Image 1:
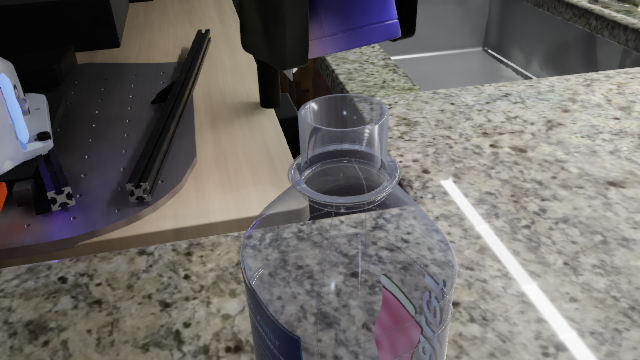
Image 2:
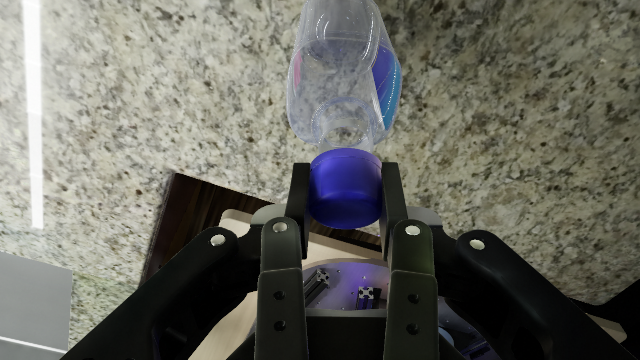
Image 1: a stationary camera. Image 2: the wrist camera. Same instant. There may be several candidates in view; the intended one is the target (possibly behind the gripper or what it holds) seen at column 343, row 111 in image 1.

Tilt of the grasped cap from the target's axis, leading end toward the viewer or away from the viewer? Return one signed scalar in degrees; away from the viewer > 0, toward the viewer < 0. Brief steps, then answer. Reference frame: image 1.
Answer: If it were straight, the grasped cap would be seen about 72° from end-on
It's seen about 89° from end-on
Its back end leans 89 - 72 = 17° away from the viewer, so its leading end points toward the viewer
So: -17
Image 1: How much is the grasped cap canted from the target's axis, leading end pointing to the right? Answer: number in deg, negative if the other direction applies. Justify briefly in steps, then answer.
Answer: Leading end at [343, 49]
10 mm back along its center line: [334, 10]
If it were straight, that would be at [342, 11]
The difference has a component of 7.9 px to the left
At about 3.92 px/mm, that's 7.9 / 3.92 = 2.0 mm
Its back end leans asin(2.0 / 10) = 12° that way, so its leading end points to the right
So: 12
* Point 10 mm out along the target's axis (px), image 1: [342, 77]
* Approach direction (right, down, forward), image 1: [0.03, 0.85, 0.52]
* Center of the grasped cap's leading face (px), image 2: [345, 169]
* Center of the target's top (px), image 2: [345, 147]
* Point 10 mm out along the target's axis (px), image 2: [346, 159]
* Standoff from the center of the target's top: 17.4 mm
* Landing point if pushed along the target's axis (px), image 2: [345, 147]
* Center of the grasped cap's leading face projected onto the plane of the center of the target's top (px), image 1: [343, 110]
